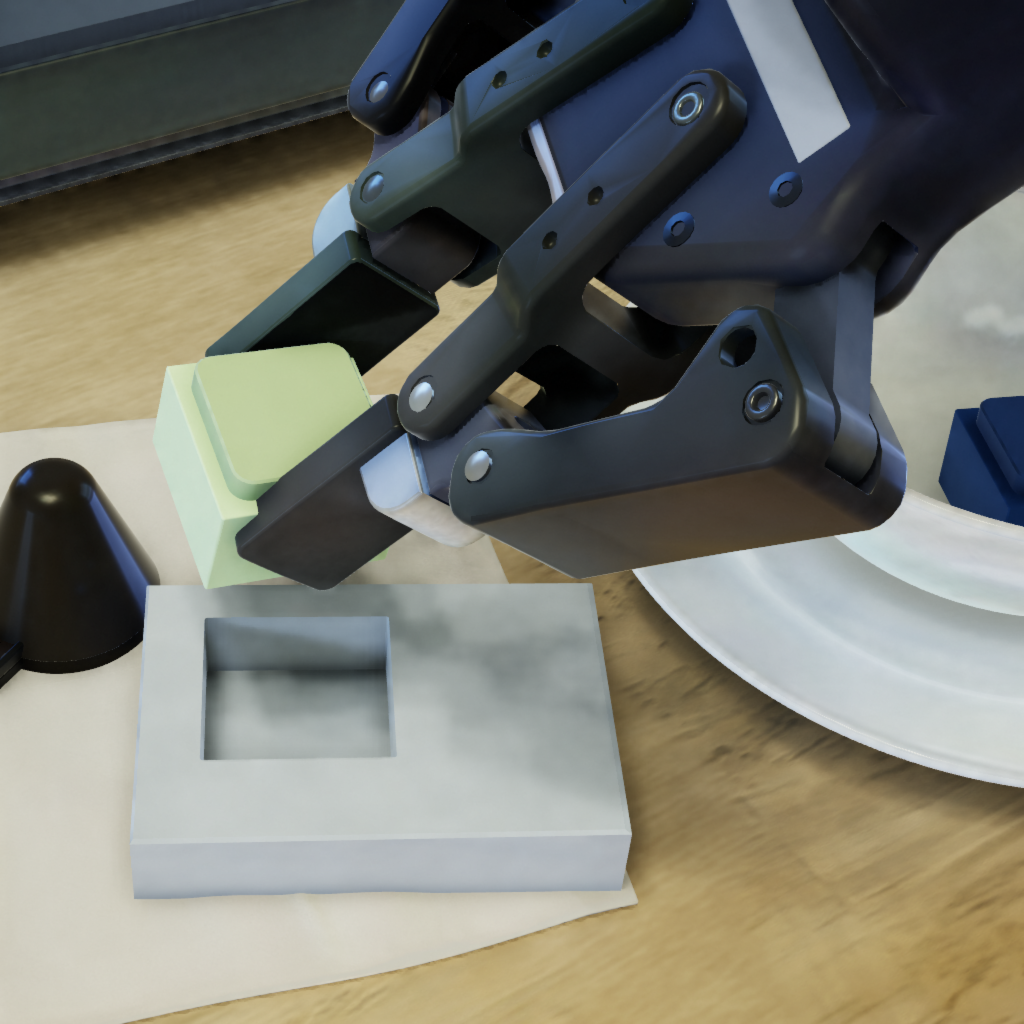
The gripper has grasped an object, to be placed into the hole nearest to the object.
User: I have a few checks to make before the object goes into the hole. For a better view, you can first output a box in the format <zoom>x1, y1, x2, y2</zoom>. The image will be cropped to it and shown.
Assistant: <zoom>0, 320, 540, 860</zoom>
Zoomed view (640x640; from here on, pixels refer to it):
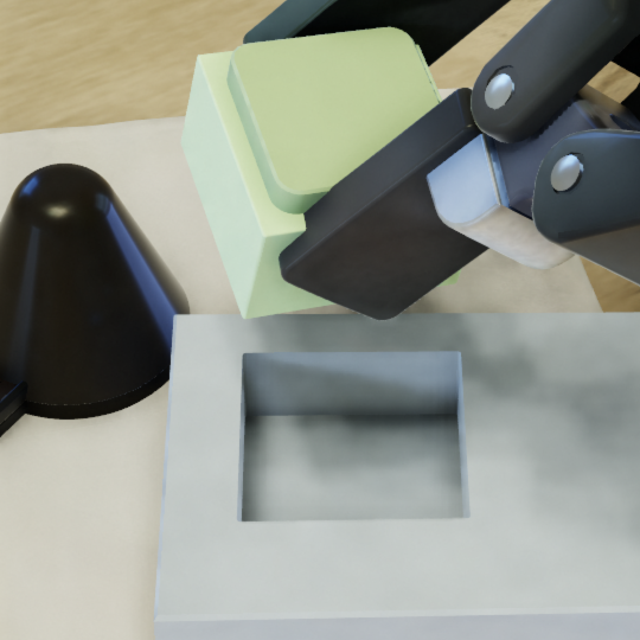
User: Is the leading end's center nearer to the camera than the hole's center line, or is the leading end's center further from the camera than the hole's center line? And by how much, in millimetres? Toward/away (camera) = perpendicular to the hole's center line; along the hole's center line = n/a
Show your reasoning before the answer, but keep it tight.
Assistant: Leading end at [318, 212], hole at [353, 433]
Gap along the axis ≈ 32.2 mm
Pushed straight in, it lands at [319, 367]
Its miss has a component of 66.2 px further from the camera
Scale that way ≈ 4.92 px/mm
Offset = 66.2 / 4.92 = 13.5 mm
Final answer: Further, 13.5 mm
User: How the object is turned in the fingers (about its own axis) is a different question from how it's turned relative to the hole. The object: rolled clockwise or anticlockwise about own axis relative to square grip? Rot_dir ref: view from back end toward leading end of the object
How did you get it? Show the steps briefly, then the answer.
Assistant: Across its leading end, its midline runs from [210, 229] to [421, 197]
Square in the fingers, that would run from [206, 214] to [426, 211]
So it's rolled about 9° anticlockwise
Final answer: Anticlockwise
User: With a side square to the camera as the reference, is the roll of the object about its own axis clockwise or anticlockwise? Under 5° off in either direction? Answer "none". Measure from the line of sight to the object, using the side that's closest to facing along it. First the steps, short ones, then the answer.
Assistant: Across its leading end, its midline runs from [210, 229] to [421, 197]
Square to the camera, that would run from [209, 184] to [426, 241]
So it's rolled about 29° anticlockwise
Final answer: Anticlockwise
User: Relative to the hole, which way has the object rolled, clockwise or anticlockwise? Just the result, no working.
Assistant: Anticlockwise
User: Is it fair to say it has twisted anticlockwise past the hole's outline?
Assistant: Yes
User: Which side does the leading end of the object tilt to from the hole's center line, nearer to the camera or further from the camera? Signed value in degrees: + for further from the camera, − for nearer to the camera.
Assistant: 9
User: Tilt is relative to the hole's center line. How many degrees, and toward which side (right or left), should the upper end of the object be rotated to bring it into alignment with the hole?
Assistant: 10° to the left
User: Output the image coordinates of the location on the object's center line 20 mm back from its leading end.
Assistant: [341, 124]
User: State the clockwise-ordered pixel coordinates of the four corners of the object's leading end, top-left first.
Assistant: [179, 142], [387, 113], [457, 284], [242, 320]
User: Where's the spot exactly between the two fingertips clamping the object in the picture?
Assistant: [307, 180]
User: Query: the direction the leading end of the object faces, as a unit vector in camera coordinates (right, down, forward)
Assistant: [-0.25, 0.60, 0.76]
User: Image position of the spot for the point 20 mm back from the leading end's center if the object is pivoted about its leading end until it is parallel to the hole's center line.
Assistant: [317, 106]
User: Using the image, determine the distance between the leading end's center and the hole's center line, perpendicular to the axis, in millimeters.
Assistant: 14.4 mm
